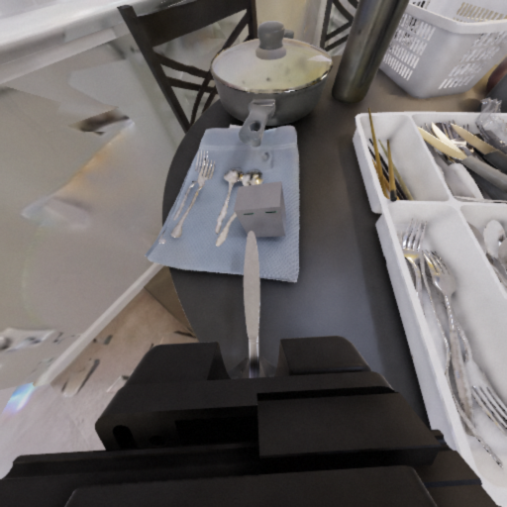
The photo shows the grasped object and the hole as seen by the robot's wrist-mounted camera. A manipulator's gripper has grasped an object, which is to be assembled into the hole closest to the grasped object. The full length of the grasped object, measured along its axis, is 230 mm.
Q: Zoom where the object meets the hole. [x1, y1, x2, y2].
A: [210, 170, 310, 270]
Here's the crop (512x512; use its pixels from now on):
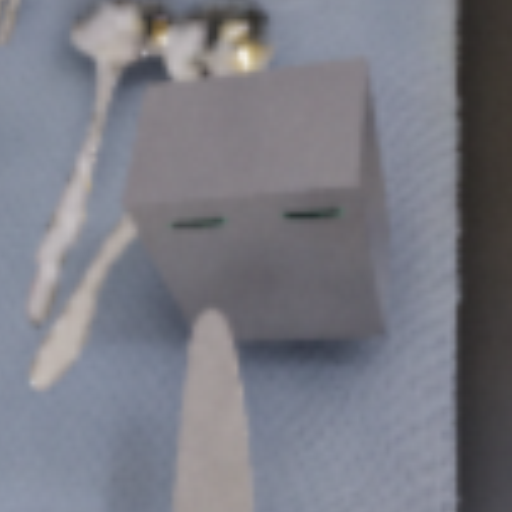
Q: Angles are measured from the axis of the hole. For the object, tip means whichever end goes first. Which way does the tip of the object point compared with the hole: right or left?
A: Left
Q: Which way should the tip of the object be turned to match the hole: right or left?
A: Right
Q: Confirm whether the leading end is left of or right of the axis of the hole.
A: right
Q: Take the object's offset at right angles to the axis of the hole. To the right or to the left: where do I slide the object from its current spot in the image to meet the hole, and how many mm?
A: To the left, 6.0 mm
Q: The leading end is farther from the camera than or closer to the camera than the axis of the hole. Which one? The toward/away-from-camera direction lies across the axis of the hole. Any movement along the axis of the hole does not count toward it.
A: farther
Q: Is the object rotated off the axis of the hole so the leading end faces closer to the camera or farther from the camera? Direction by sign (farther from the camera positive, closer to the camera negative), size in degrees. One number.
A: 0
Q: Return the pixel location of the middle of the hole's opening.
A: (197, 223)
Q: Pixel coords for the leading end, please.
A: (210, 311)
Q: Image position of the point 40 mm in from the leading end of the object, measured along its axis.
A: (214, 471)
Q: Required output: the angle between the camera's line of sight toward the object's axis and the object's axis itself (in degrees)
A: 59°
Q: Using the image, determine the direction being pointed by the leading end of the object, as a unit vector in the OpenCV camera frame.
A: [-0.03, -0.92, 0.40]
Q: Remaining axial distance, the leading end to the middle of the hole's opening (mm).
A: 19.5 mm
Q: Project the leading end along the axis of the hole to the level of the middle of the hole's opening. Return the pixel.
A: (220, 243)
